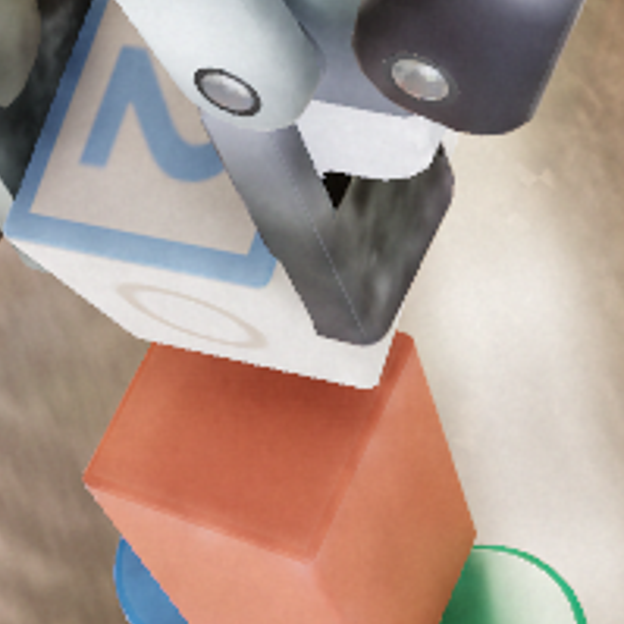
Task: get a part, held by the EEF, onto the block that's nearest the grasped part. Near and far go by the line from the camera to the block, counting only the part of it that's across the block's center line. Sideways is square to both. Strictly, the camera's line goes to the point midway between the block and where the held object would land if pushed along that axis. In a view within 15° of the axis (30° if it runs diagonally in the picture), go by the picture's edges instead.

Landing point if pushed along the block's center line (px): (320, 294)
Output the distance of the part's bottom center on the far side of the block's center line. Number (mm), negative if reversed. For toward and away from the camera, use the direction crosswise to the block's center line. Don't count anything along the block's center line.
+9.3
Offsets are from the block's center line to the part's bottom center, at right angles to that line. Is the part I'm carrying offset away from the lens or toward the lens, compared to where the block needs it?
It's offset away from the lens.
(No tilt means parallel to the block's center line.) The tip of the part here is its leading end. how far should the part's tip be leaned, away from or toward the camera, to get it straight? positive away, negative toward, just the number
-2°
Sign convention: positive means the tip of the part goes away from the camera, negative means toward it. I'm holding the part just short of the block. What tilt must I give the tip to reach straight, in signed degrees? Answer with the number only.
-2
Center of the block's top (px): (245, 406)
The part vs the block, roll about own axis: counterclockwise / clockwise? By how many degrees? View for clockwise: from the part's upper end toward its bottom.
3 degrees counterclockwise
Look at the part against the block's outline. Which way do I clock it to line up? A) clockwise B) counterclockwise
A
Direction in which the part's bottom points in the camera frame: [0.38, 0.31, 0.87]
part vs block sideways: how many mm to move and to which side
13.0 mm, left
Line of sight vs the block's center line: 29 degrees
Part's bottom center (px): (296, 236)
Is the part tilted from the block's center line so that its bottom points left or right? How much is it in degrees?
12 degrees right
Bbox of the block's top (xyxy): [75, 261, 417, 564]
